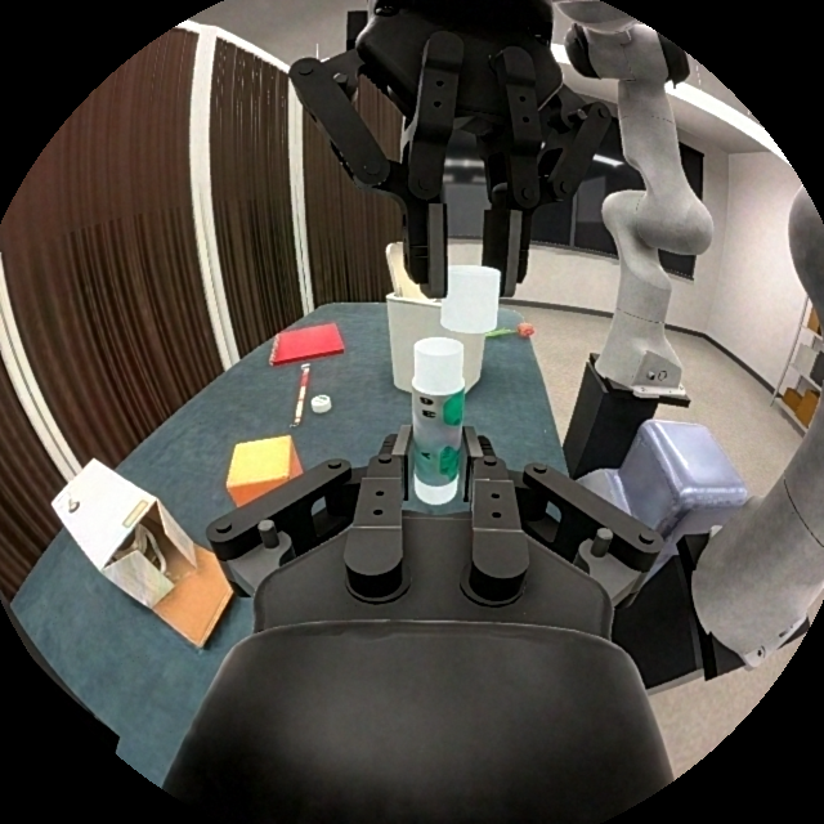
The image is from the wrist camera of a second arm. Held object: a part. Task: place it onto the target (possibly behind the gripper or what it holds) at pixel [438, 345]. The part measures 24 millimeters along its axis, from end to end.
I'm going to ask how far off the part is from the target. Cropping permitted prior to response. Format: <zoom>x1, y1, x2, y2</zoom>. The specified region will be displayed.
<zoom>370, 250, 530, 410</zoom>
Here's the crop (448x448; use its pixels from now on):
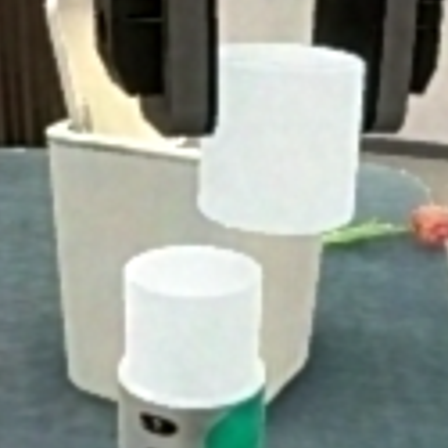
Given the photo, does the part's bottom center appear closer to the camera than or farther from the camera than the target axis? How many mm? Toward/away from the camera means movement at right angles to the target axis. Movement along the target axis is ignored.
9.2 mm farther
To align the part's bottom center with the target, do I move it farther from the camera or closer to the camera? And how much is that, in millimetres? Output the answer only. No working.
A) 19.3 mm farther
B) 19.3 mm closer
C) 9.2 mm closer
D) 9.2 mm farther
C
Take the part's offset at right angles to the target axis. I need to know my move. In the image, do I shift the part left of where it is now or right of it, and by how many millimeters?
Left of it, 12.0 mm
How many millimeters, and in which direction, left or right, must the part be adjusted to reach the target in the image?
12.0 mm, left
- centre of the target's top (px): (193, 268)
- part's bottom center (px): (275, 209)
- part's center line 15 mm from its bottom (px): (280, 112)
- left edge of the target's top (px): (124, 265)
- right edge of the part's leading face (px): (352, 213)
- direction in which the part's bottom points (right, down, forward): [0.02, 0.83, 0.56]
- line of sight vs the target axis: 68°
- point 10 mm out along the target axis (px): (194, 203)
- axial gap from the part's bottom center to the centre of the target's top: 6.7 mm
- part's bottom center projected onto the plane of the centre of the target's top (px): (273, 249)
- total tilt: 0°
